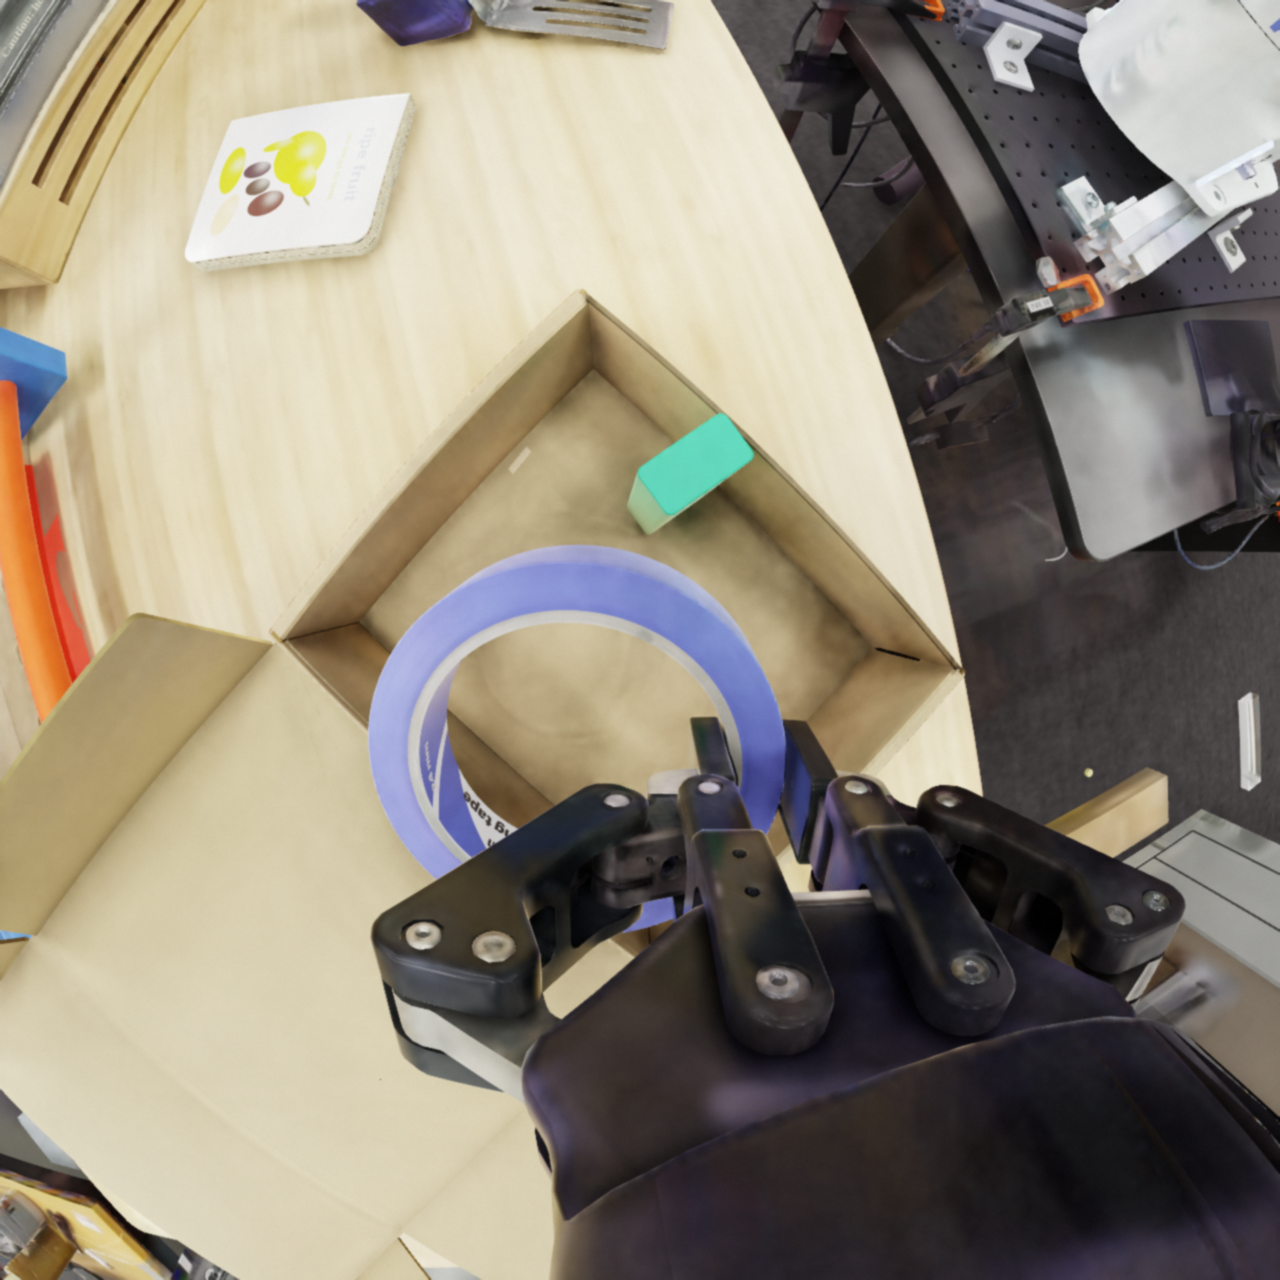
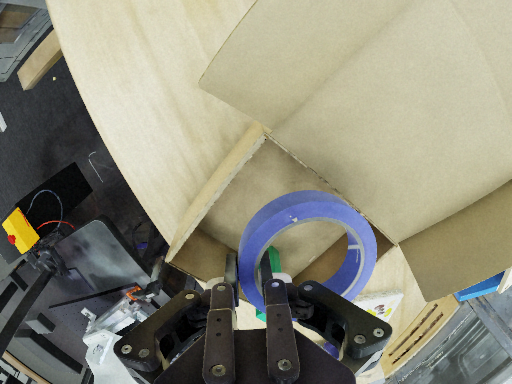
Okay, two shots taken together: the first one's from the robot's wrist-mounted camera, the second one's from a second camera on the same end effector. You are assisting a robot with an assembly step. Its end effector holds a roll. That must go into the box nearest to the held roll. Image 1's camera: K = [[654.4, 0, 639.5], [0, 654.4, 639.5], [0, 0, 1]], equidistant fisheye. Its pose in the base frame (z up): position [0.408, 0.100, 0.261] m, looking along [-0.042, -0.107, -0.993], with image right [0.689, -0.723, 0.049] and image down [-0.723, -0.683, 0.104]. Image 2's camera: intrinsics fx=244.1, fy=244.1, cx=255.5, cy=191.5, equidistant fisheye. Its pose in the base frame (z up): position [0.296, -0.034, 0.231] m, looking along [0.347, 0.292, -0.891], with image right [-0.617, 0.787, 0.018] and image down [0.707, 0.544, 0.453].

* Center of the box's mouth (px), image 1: (621, 654)
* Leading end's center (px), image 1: (581, 732)
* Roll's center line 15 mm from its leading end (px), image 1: (576, 757)
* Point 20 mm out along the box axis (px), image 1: (622, 664)
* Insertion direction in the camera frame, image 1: [-0.05, -0.10, 0.99]
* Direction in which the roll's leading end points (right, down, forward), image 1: [0.00, -0.29, 0.96]
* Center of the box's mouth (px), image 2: (287, 258)
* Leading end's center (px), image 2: (303, 252)
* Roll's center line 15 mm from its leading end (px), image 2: (308, 262)
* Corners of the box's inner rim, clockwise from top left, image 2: (267, 136), (395, 245), (296, 322), (168, 261)
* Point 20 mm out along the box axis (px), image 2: (290, 274)
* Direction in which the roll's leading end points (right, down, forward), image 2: [-0.05, -0.27, 0.96]
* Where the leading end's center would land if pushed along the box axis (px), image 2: (300, 239)
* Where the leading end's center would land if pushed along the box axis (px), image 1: (583, 719)

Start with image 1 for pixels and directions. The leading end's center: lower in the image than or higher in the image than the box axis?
Lower

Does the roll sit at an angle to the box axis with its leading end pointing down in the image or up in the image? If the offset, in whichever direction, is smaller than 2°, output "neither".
Up

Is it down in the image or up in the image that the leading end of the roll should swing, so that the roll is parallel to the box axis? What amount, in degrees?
Down, 11°

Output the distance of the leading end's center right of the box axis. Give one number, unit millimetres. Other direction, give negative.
-11.4

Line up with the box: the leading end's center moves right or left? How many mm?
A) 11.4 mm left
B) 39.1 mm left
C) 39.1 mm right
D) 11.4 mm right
D

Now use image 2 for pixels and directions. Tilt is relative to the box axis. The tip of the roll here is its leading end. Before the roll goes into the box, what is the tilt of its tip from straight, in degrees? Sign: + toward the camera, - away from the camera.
-10°

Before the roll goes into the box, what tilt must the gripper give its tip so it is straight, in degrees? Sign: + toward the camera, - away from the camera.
+10°

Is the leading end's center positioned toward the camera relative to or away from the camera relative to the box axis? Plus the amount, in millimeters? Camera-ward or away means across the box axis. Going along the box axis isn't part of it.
Toward, 17.2 mm

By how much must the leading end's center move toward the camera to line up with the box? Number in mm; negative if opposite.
-17.2
